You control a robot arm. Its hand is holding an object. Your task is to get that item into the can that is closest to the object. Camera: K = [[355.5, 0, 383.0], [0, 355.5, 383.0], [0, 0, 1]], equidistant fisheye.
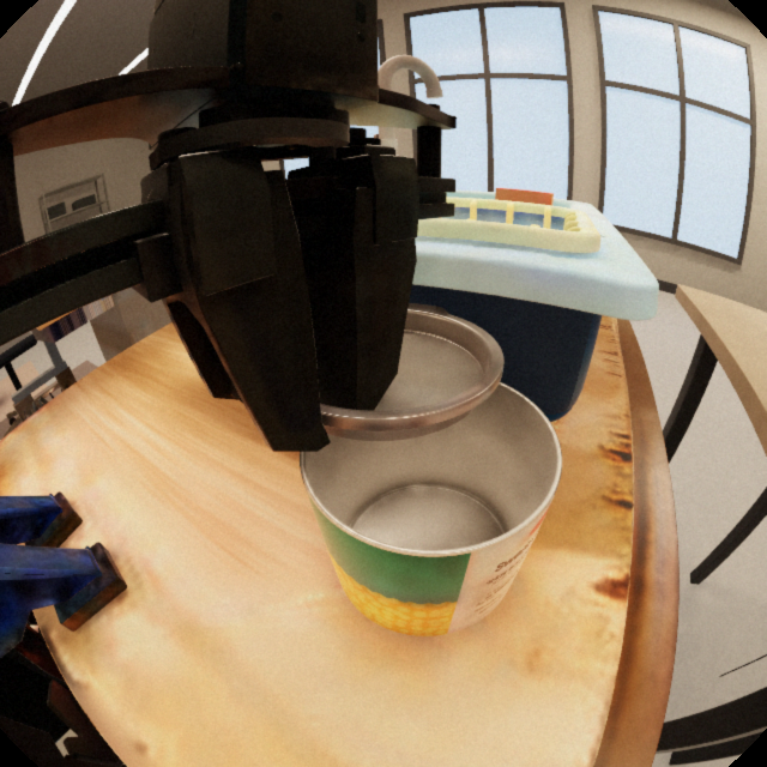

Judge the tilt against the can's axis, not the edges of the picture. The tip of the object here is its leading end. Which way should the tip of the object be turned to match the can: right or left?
Right
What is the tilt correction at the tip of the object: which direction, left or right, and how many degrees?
Right, 2.3°
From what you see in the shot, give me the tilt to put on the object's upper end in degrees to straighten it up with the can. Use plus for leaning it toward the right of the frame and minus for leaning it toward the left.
-2.3°
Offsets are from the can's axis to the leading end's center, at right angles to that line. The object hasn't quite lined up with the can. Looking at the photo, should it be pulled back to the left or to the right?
It should be pulled back to the right.
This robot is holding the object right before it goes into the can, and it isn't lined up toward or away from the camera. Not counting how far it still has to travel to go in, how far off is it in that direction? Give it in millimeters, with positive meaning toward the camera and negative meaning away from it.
-21.2 mm
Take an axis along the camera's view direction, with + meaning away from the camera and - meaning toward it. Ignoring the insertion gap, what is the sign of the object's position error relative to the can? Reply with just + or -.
+
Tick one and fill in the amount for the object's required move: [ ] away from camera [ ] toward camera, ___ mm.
Toward camera, 21.2 mm
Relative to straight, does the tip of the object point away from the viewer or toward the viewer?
toward
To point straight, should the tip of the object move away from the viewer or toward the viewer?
away
